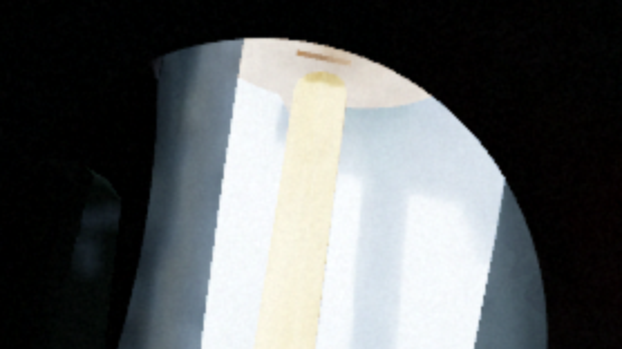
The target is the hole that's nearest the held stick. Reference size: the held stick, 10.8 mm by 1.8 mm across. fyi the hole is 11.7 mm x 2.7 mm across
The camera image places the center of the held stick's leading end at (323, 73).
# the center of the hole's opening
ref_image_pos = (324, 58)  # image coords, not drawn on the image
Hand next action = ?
Turn the held stick 15 degrees clockwise, as seen from its back end. Then push it straight in.
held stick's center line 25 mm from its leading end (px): (307, 190)
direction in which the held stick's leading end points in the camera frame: [0.12, -0.95, 0.27]
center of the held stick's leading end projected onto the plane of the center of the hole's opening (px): (326, 58)
